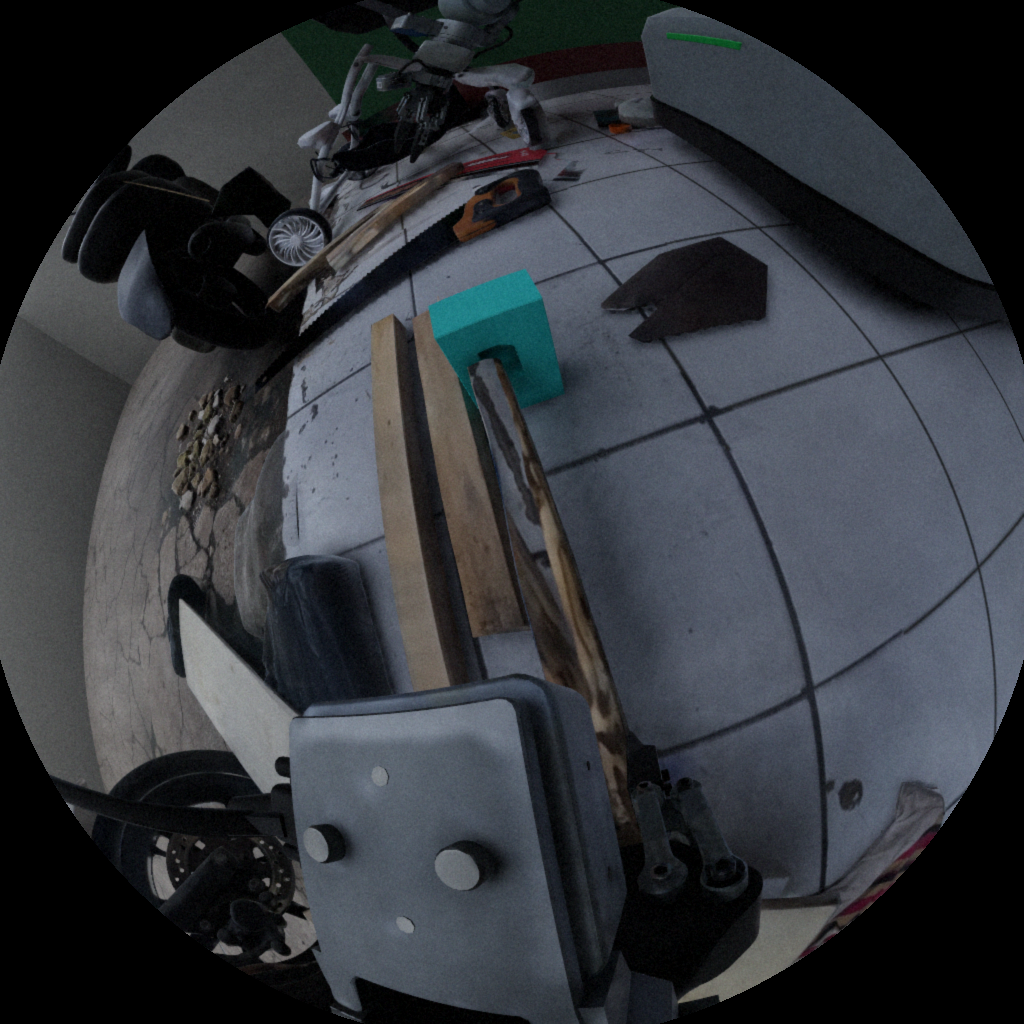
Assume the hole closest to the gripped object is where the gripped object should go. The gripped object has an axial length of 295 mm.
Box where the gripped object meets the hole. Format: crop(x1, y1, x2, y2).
crop(370, 320, 620, 570)
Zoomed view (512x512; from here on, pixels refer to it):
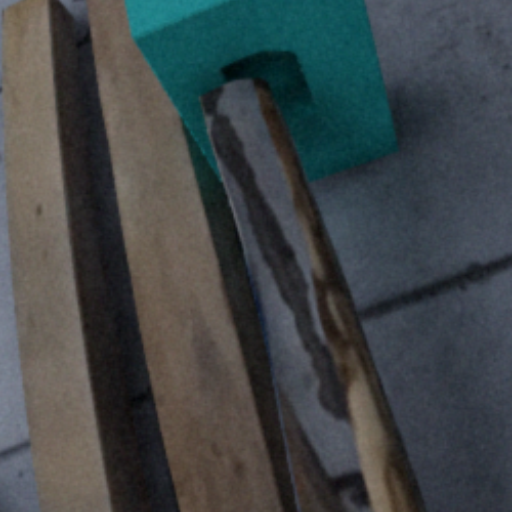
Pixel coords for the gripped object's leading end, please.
[244, 113]
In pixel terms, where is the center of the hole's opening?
[269, 92]
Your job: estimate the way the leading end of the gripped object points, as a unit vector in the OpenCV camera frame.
[-0.27, -0.91, 0.31]
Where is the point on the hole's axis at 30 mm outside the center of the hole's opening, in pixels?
[294, 163]
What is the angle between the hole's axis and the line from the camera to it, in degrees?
47
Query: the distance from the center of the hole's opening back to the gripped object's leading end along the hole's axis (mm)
4.9
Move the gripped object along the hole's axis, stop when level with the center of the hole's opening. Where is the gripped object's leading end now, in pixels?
[241, 102]
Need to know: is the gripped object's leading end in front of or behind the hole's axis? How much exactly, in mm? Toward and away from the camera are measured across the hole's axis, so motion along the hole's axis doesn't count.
0.5 mm behind
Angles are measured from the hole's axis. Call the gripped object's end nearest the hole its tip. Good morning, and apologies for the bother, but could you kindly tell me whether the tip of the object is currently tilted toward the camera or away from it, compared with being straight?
Toward
